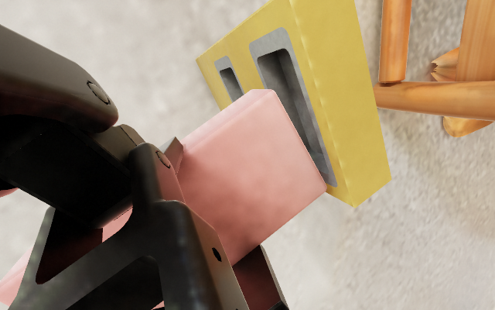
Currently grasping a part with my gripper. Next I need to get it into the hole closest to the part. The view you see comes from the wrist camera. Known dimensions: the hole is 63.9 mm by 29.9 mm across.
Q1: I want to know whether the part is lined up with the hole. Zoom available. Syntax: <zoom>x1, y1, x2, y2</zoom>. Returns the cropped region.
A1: <zoom>130, 0, 410, 280</zoom>
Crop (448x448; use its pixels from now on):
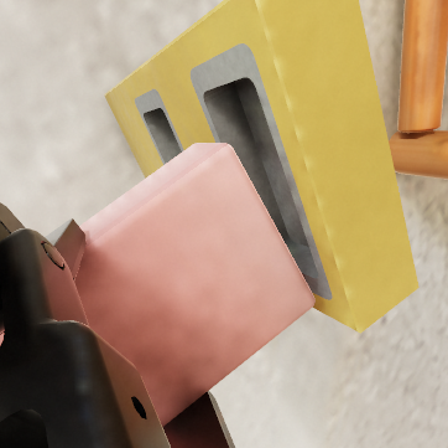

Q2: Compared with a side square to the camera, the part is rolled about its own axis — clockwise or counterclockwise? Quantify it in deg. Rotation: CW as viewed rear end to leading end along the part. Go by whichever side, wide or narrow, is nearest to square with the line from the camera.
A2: clockwise, 27°

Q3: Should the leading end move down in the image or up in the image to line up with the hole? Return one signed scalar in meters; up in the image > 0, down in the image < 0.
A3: +0.0095

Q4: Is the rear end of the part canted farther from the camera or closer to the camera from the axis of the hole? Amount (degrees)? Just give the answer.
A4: farther, 8°

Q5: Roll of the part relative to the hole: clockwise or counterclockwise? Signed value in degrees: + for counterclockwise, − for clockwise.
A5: +1

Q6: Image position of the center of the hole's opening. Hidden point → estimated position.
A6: (260, 186)

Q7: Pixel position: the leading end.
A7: (259, 221)

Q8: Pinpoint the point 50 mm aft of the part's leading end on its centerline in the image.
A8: (131, 319)

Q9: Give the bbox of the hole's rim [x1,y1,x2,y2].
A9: [200, 74, 320, 281]

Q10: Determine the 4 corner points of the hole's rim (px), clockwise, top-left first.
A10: (200, 92), (251, 74), (320, 281), (265, 257)

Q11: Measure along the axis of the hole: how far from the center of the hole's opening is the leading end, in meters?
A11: 0.0060 m

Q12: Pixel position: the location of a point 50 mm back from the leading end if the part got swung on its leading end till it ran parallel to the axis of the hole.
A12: (122, 308)

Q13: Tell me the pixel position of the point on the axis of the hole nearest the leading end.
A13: (245, 195)

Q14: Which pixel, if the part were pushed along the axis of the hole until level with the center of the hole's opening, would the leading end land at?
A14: (274, 212)
